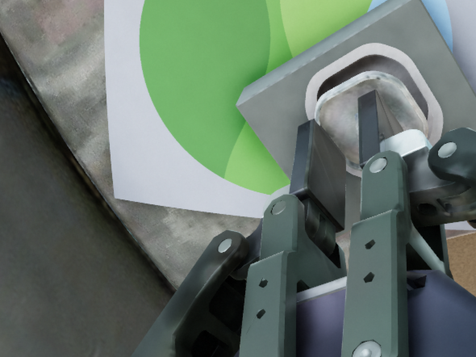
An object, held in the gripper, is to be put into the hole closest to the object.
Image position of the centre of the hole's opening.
(375, 114)

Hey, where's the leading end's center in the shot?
(371, 121)

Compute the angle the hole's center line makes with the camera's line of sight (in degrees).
21°

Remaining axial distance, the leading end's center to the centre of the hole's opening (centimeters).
0.7 cm

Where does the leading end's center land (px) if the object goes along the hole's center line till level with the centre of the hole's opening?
(370, 114)

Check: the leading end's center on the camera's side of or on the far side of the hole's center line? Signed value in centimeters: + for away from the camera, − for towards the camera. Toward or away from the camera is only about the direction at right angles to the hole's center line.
-0.1

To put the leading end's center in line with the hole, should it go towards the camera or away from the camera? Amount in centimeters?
away, 0.1 cm

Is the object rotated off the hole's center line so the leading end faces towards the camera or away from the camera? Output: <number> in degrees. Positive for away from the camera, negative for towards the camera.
-15
